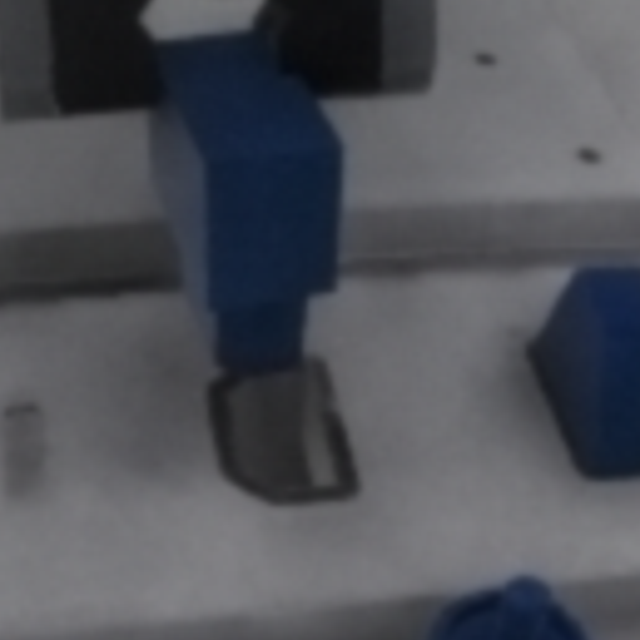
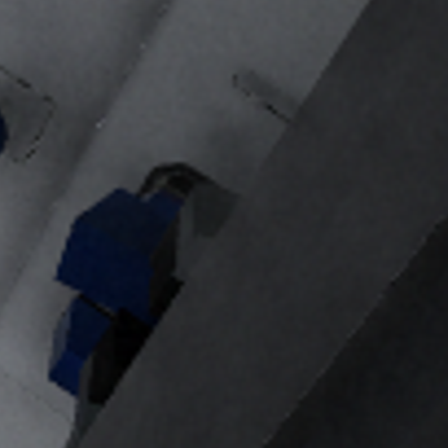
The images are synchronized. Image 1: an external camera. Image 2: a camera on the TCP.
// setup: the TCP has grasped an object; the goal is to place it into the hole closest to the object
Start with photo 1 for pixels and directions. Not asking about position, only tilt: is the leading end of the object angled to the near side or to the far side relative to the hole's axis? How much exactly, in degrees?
Far side, 2.1°

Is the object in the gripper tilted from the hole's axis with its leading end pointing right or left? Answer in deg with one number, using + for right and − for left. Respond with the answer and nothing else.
-1.1

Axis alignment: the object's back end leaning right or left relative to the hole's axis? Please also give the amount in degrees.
Right, 1.1°
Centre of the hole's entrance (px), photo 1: (278, 425)
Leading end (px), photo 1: (236, 317)
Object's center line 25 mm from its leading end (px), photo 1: (245, 109)
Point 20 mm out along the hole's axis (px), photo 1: (285, 280)
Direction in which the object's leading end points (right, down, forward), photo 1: [-0.03, 0.64, 0.77]
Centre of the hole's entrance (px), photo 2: (197, 211)
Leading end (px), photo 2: (185, 223)
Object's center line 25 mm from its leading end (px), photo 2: (126, 277)
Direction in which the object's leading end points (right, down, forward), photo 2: [0.37, -0.39, 0.84]
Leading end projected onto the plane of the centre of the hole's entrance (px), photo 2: (212, 194)
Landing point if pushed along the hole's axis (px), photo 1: (234, 424)

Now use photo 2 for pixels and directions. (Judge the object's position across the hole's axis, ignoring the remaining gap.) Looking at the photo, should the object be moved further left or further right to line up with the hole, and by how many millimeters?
Further left, 3.0 mm

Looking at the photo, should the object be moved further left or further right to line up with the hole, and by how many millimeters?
Further left, 3.0 mm
